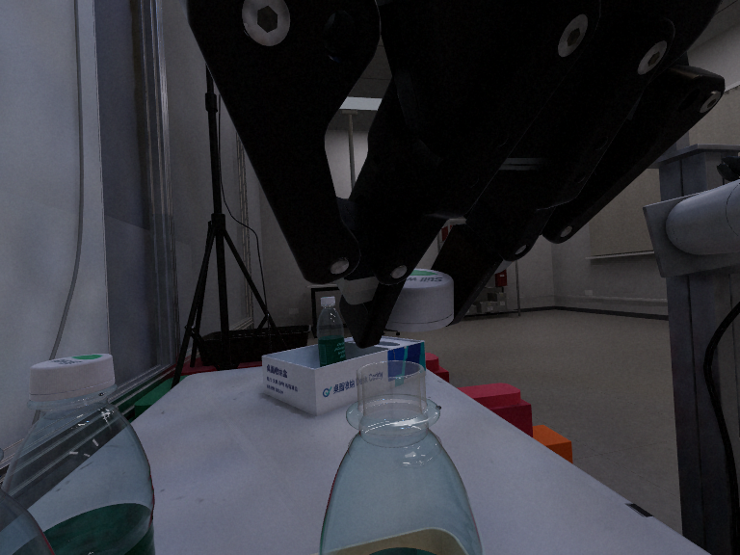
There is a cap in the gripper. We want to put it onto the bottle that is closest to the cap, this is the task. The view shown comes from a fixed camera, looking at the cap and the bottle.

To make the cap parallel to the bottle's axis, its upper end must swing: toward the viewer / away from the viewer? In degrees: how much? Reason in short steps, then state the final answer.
If it were straight, the cap would be seen about 84° from end-on
It's seen about 69° from end-on
Its upper end leans 84 - 69 = 15° toward the viewer, so its lower end points away from the viewer
Answer: Away, 15 degrees

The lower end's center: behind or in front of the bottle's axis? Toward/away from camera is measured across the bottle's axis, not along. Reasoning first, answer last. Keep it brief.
Lower end at [410, 315], bottle at [390, 368]
Gap along the axis ≈ 18.8 mm
Pushed straight on, it lands at [412, 363]
Its miss has a component of 3.7 px away from the viewer
Scale that way ≈ 0.67 px/mm
Offset = 3.7 / 0.67 = 5.5 mm
Answer: Behind

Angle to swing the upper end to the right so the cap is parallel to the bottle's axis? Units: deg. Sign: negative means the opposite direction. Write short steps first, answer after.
Lower end at [410, 315]
10 mm back along its center line: [410, 290]
If it were straight, that would be at [408, 289]
The difference has a component of 1.5 px to the right
At about 2.61 px/mm, that's 1.5 / 2.61 = 0.6 mm
Its upper end leans asin(0.6 / 10) = 3° that way, so its lower end points to the left
Answer: -3
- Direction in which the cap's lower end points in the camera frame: [0.02, 0.97, 0.25]
